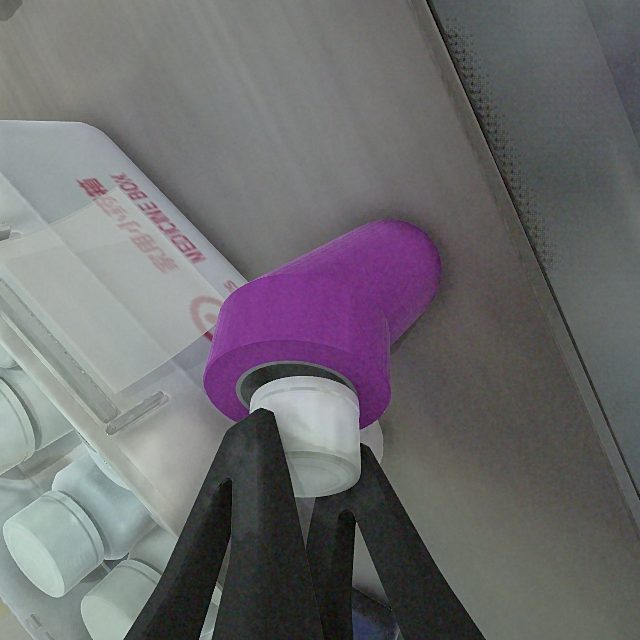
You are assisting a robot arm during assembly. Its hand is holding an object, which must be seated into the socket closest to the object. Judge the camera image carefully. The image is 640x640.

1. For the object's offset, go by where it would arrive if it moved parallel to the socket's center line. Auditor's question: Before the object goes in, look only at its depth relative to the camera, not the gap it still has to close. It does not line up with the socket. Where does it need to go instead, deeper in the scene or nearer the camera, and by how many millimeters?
Nearer the camera, 2 mm
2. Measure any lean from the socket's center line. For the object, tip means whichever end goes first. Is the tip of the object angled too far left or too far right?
Too far left
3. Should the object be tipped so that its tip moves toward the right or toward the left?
Its tip should move toward the right.
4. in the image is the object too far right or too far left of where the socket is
too far right
